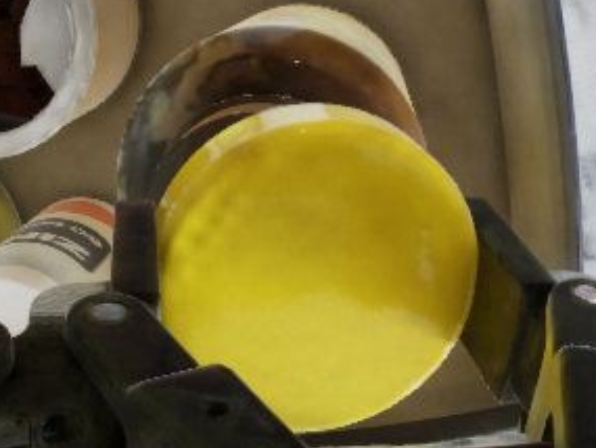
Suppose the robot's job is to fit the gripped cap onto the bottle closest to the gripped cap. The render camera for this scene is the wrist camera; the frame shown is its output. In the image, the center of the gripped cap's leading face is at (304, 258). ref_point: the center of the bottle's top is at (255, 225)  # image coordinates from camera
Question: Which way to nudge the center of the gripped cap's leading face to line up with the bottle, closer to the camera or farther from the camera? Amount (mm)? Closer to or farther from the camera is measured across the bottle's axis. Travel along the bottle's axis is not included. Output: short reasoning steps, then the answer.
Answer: Leading end at (304, 258), bottle at (255, 225)
Gap along the axis ≈ 34.7 mm
Pushed straight on, it lands at (315, 207)
Its miss has a component of 36.2 px closer to the camera
Scale that way ≈ 4.44 px/mm
Offset = 36.2 / 4.44 = 8.2 mm
=> 8.2 mm farther
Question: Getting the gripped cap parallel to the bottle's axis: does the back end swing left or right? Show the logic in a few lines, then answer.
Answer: Leading end at (304, 258)
10 mm back along its center line: (314, 279)
If it were straight, that would be at (300, 276)
The difference has a component of 14.2 px right
At about 5.86 px/mm, that's 14.2 / 5.86 = 2.4 mm
Its back end leans asin(2.4 / 10) = 14° that way, so its leading end points left
=> Left
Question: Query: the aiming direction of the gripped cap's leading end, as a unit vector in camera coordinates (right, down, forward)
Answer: [0.02, -0.24, 0.97]
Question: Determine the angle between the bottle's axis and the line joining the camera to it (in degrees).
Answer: 18
